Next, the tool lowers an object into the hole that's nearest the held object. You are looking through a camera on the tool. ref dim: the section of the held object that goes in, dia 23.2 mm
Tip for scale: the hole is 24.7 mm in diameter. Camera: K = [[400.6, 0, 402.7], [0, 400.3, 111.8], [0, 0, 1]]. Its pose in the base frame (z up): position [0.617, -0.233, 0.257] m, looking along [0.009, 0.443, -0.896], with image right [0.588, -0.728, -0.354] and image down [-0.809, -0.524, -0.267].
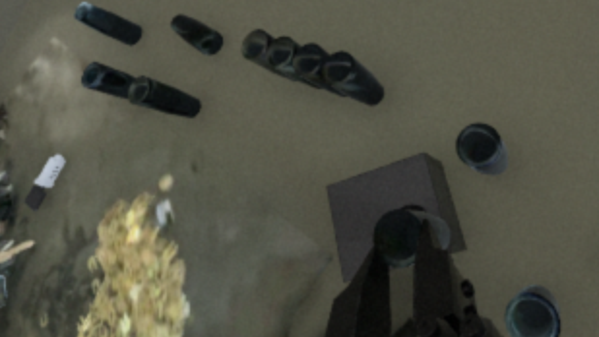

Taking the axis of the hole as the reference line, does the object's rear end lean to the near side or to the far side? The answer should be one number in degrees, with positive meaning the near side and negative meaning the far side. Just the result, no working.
0
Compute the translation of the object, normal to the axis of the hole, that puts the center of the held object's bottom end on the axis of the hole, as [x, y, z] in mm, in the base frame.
[-5.2, 12.8, 0.0]
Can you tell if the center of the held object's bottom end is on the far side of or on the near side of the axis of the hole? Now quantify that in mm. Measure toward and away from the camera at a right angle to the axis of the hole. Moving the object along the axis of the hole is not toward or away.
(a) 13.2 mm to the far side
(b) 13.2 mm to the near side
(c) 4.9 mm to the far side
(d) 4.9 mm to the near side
b
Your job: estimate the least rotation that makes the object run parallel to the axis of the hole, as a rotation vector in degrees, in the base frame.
[-1, 1, 0]
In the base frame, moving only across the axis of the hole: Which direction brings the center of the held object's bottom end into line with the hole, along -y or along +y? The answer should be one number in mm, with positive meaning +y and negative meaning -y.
12.8
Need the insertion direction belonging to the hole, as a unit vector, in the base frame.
[0.00, 0.00, -1.00]
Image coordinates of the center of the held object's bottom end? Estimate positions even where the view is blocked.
(433, 234)
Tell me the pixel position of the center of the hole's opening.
(411, 227)
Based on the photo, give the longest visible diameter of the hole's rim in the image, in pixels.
46 px
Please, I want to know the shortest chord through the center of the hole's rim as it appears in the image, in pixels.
42 px
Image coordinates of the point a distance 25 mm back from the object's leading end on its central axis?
(418, 236)
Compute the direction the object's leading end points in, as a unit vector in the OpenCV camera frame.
[0.35, 0.25, 0.90]
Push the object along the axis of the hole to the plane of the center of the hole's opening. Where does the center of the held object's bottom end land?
(434, 234)
